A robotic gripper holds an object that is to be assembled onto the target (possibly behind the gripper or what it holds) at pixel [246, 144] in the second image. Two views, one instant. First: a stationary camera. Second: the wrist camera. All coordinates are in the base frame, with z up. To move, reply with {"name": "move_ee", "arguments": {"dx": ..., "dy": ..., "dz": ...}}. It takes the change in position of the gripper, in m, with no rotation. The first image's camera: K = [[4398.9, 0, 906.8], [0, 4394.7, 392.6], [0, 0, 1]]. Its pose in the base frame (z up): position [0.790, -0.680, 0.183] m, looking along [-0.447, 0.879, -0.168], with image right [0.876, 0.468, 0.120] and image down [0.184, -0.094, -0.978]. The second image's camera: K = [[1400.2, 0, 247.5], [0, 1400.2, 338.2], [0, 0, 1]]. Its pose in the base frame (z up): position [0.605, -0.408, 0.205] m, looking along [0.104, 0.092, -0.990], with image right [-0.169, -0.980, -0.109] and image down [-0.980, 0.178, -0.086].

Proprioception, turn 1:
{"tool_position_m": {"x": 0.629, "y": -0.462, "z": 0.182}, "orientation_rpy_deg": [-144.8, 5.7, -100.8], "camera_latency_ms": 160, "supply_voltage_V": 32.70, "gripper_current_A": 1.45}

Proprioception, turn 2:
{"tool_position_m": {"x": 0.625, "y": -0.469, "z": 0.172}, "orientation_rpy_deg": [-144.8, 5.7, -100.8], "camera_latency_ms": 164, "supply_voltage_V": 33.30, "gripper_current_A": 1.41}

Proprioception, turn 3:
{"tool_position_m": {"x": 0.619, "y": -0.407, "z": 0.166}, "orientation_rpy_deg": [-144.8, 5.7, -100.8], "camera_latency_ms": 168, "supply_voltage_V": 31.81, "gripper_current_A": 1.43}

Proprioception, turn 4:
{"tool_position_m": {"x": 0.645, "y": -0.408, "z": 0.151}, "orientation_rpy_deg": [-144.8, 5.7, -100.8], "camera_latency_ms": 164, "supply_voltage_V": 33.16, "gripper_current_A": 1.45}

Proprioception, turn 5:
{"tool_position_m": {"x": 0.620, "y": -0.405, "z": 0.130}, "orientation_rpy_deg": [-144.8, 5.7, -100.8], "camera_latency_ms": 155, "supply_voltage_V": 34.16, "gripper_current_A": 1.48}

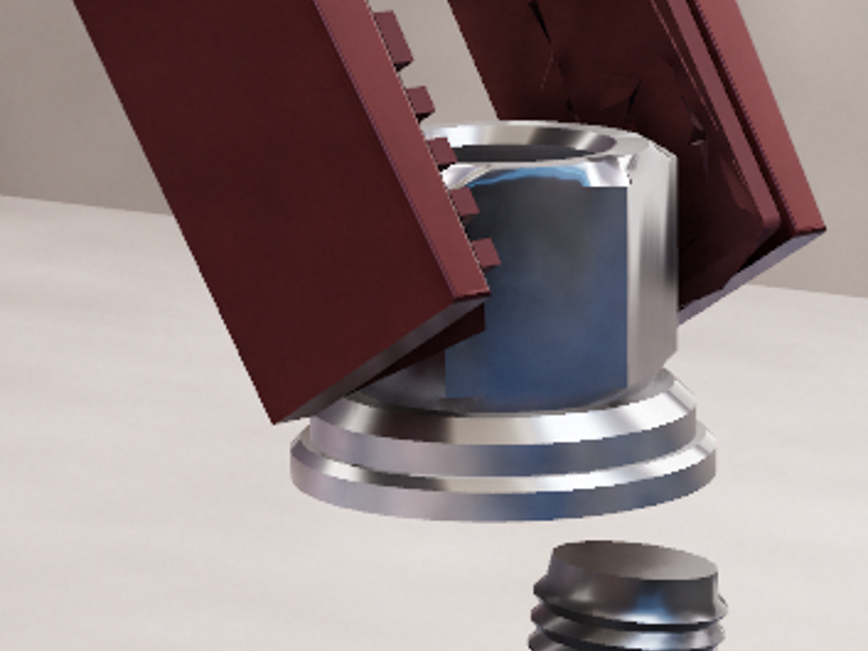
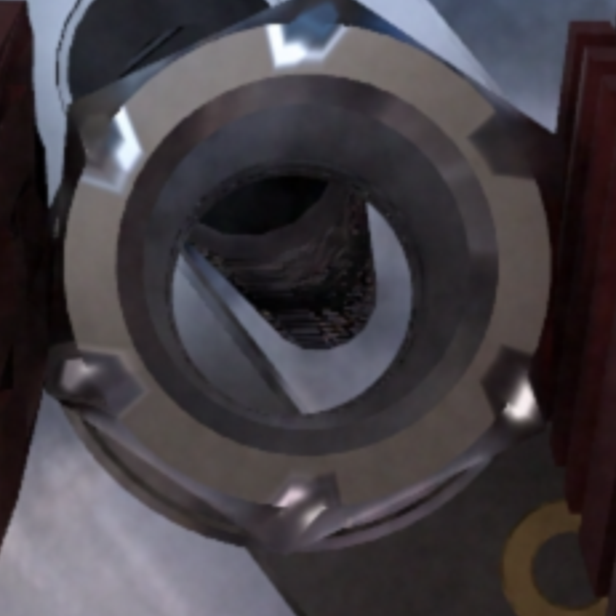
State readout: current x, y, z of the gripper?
{"x": 0.620, "y": -0.405, "z": 0.130}
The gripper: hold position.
{"name": "move_ee", "arguments": {"dx": 0.000, "dy": 0.000, "dz": 0.000}}
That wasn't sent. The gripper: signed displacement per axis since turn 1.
{"x": -0.009, "y": 0.057, "z": -0.052}
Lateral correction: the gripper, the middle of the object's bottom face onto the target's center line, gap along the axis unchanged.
{"name": "move_ee", "arguments": {"dx": 0.011, "dy": 0.002, "dz": 0.000}}
